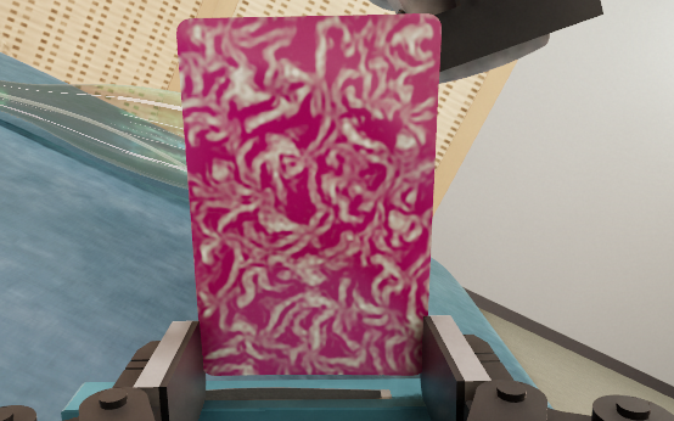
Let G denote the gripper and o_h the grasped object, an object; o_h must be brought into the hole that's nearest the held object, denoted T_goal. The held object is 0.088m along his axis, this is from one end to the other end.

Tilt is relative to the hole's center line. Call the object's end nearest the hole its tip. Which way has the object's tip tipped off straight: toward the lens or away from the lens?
Away from the lens, by 5°.

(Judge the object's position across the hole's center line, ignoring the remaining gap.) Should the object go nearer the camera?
No

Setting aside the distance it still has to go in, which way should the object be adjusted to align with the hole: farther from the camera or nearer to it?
Farther

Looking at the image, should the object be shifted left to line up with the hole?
Yes
